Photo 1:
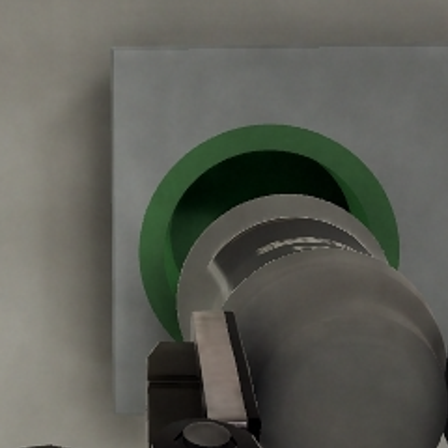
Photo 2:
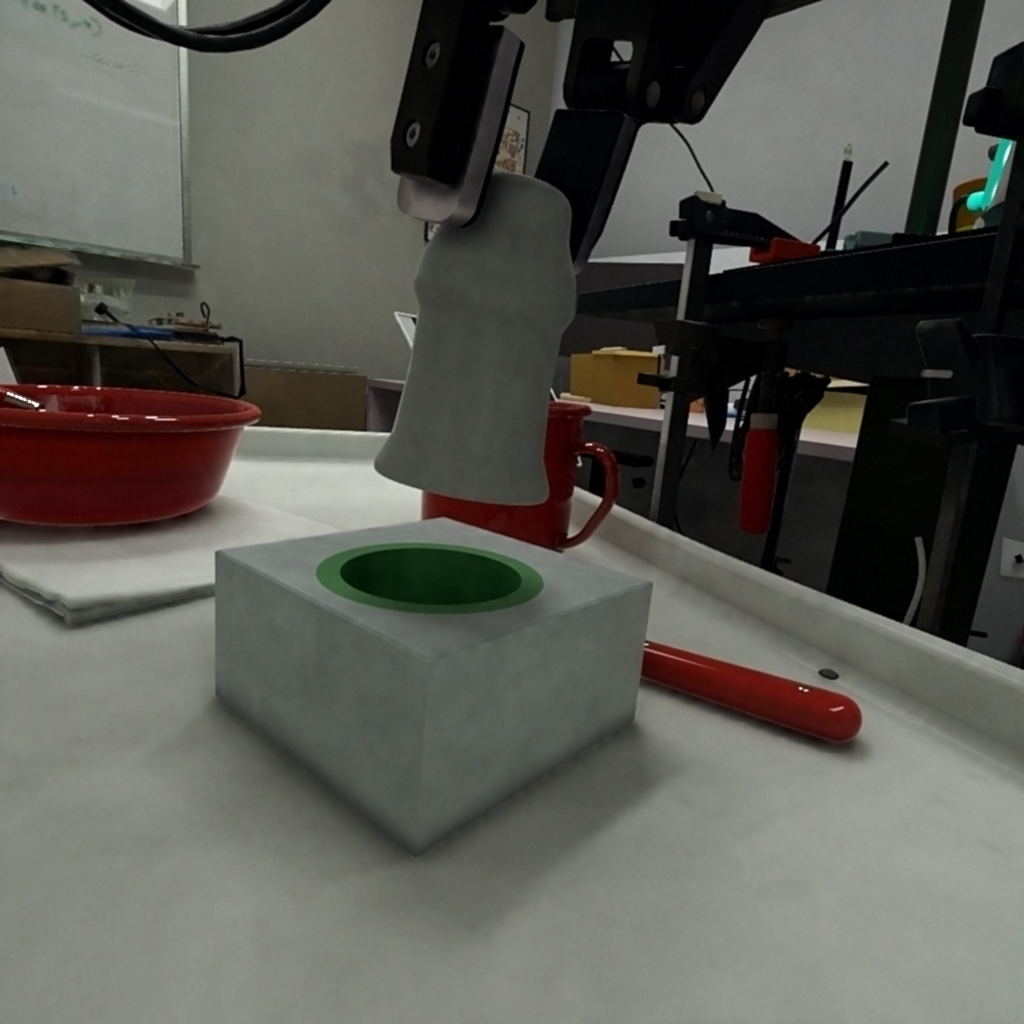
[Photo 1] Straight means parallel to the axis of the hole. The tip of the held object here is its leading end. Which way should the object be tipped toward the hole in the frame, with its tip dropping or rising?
dropping
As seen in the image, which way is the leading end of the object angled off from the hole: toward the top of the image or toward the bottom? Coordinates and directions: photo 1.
top
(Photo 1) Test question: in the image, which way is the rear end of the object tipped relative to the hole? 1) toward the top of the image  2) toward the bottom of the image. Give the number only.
2
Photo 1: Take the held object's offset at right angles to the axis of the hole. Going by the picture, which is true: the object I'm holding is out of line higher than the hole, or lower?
lower
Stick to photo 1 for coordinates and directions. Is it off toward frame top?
No
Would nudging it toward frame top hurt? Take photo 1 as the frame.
No
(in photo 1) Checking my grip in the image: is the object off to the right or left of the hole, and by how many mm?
Right, 2 mm
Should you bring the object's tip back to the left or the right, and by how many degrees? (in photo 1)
The right, 5°
